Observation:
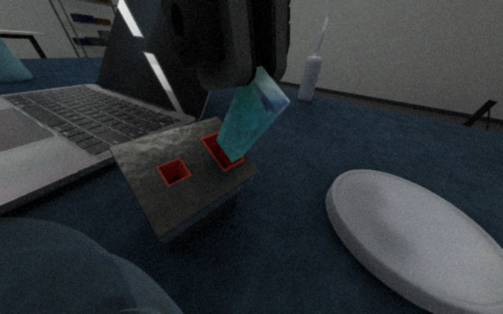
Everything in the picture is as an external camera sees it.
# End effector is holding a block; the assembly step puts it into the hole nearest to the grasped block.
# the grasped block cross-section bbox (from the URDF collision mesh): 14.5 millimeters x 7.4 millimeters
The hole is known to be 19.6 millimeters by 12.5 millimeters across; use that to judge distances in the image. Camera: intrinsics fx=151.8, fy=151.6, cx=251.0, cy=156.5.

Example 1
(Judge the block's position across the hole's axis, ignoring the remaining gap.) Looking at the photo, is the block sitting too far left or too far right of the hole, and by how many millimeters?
Too far right, 2.7 mm

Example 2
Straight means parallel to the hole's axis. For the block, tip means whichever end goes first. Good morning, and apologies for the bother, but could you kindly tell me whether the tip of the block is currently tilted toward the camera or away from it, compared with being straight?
Away

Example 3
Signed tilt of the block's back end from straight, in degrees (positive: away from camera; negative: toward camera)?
-6°

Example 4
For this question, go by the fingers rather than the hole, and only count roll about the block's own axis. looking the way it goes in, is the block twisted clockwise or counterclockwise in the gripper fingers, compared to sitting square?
counterclockwise
